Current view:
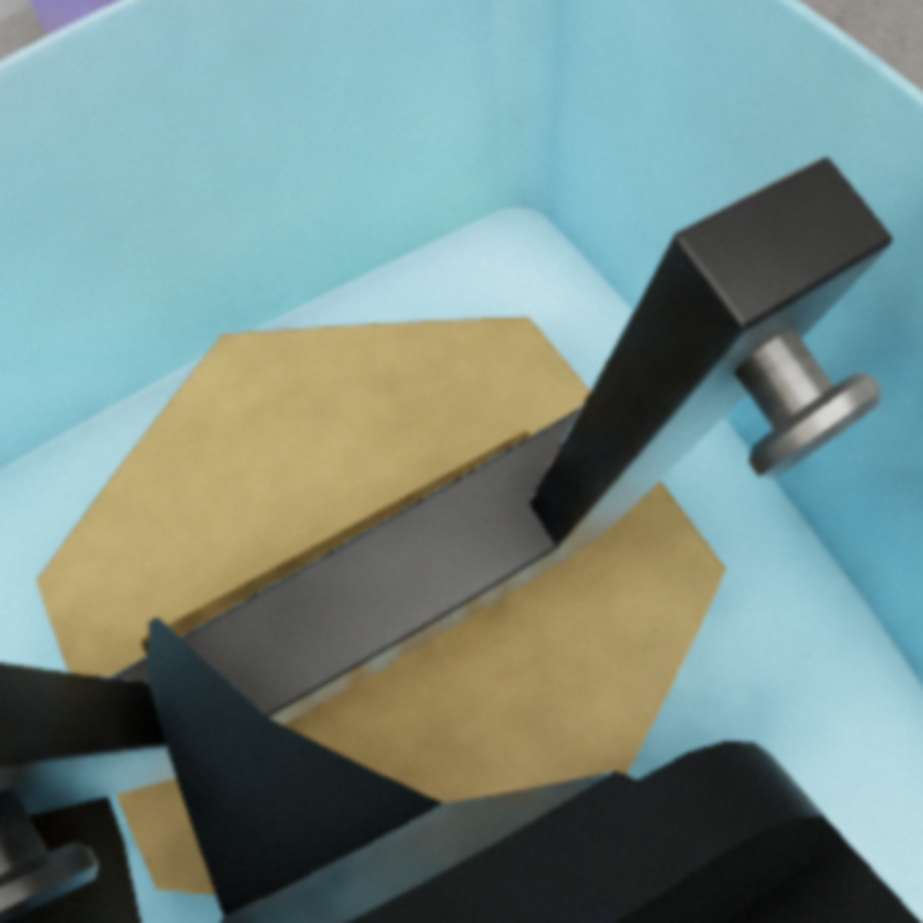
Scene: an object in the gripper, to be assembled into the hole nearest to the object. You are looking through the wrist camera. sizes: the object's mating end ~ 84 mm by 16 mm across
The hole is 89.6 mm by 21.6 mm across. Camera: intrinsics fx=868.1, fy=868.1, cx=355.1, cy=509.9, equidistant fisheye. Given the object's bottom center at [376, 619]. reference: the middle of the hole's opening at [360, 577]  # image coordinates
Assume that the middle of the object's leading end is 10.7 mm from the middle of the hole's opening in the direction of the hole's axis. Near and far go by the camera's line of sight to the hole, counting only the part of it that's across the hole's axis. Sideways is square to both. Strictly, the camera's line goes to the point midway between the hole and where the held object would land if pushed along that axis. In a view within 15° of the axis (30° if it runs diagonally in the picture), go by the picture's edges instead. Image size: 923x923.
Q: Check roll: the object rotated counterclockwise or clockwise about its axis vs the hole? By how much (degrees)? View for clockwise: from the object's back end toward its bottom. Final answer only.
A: counterclockwise, 1°
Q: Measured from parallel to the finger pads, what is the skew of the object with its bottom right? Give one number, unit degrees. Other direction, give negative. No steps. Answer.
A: 0
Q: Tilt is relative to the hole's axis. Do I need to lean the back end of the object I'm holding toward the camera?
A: No.
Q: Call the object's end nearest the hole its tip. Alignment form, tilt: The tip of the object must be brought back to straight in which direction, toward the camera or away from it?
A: The tip must be brought back 14° toward the camera.
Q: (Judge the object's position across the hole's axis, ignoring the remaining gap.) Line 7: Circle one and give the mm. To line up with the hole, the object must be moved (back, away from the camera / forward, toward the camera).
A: Back, away from the camera, 13.1 mm
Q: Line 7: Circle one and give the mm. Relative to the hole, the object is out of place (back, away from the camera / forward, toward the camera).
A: Forward, toward the camera, 13.1 mm
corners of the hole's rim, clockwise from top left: [139, 640], [527, 429], [585, 510], [180, 734]
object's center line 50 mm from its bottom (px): [361, 576]
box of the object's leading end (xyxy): [152, 465, 598, 773]
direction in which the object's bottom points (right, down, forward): [0.06, 0.23, 0.97]
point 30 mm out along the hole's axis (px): [333, 511]
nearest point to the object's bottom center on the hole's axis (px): [351, 556]
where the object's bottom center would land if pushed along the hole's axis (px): [384, 637]
